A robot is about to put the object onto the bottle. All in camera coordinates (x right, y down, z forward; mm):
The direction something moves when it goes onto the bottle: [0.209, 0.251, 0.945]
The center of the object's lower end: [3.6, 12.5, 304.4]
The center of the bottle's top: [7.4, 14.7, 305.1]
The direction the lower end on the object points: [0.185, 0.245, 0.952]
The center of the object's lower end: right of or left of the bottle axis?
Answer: Left

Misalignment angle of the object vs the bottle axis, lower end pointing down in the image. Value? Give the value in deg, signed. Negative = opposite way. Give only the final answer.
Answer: 0

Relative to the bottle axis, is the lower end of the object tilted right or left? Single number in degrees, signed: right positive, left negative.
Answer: -1

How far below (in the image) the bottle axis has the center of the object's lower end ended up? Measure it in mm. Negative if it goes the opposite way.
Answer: -2
